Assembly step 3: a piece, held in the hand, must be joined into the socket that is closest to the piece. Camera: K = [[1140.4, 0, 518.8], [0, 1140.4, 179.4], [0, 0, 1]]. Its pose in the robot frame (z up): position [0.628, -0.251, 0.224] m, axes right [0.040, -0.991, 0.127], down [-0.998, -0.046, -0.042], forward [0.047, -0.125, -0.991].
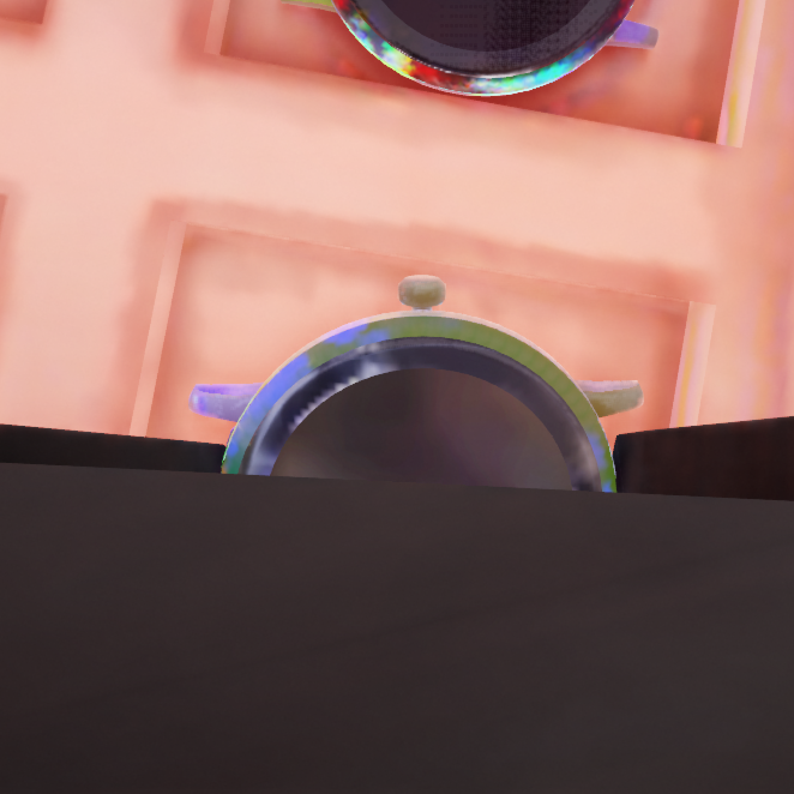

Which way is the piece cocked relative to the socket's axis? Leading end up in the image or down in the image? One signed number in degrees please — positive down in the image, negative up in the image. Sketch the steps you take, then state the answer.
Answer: Leading end at (419, 475)
10 mm back along its center line: (420, 513)
If it were straight, that would be at (423, 495)
The difference has a component of 18.0 px down in the image
At about 9.51 px/mm, that's 18.0 / 9.51 = 1.9 mm
Its rear end leans asin(1.9 / 10) = 11° that way, so its leading end points up in the image
Answer: -11
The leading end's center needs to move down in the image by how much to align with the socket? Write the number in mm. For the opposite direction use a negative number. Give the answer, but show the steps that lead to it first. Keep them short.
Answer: Leading end at (419, 475), socket at (410, 492)
Gap along the axis ≈ 6.9 mm
Pushed straight in, it lands at (417, 462)
Its miss has a component of 28.9 px up in the image
Scale that way ≈ 8.36 px/mm
Offset = 28.9 / 8.36 = 3.5 mm
Answer: 3.5
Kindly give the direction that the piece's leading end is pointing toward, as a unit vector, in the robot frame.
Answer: [0.19, -0.02, -0.98]
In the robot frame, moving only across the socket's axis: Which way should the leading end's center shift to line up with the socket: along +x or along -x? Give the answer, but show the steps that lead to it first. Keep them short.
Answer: Move right ≈ -0.7 mm, along [0.04, -1.00, 0.00]
Move down in the image ≈ 3.5 mm, along [-1.00, -0.04, 0.00]
x: -0.7 × 0.04 + 3.5 × -1.0 = -3.5 mm
Answer: -x
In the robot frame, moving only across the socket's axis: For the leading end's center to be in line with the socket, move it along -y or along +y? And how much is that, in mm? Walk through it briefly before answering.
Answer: Move right ≈ -0.7 mm, along [0.04, -1.00, 0.00]
Move down in the image ≈ 3.5 mm, along [-1.00, -0.04, 0.00]
y: -0.7 × -1.0 + 3.5 × -0.04 = 0.6 mm
Answer: 0.6 mm +y
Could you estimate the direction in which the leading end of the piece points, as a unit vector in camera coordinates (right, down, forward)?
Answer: [-0.10, -0.15, 0.98]
